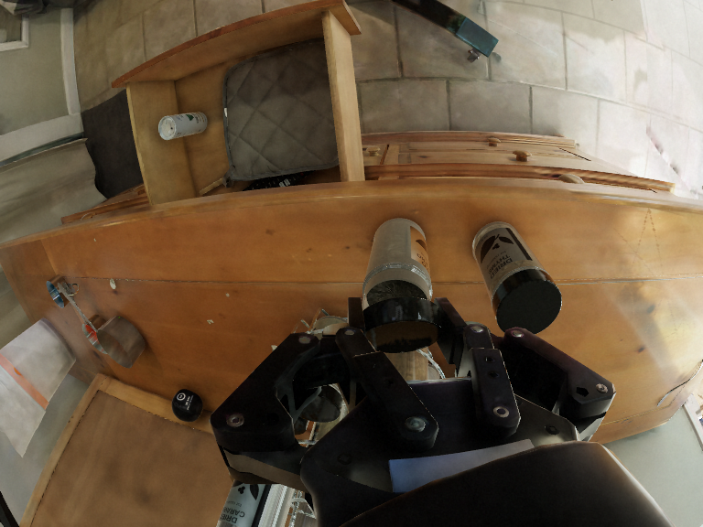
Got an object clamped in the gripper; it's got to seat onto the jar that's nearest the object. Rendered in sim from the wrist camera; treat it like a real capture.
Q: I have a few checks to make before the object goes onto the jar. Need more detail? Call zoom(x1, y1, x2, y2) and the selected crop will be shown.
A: zoom(330, 210, 490, 370)
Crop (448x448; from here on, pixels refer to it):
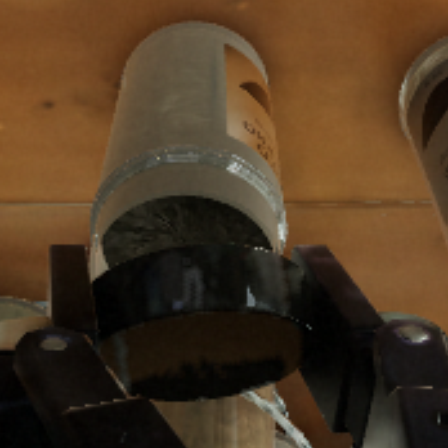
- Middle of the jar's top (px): (185, 271)
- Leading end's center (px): (194, 301)
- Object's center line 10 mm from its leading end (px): (199, 349)
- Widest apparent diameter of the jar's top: 194 px
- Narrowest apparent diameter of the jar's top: 153 px
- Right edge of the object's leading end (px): (307, 292)
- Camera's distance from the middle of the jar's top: 17.6 cm
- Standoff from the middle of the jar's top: 12 mm
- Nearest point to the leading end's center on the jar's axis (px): (182, 311)
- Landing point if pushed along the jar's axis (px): (196, 262)
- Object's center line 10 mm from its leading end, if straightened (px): (192, 336)
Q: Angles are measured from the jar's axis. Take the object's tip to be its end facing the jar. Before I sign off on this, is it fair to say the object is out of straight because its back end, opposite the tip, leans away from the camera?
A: Yes
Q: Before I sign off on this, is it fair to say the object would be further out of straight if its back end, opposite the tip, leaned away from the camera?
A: Yes
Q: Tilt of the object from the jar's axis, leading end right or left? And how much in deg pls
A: Left, 8°
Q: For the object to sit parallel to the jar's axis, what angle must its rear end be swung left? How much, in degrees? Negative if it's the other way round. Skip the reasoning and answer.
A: +8
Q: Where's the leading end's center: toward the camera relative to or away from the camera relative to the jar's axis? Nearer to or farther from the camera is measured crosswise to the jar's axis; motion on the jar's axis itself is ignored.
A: Toward
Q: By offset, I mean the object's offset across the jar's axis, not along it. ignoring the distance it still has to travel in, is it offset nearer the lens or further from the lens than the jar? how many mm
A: nearer the lens, 3 mm
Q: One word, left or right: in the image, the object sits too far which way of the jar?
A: right
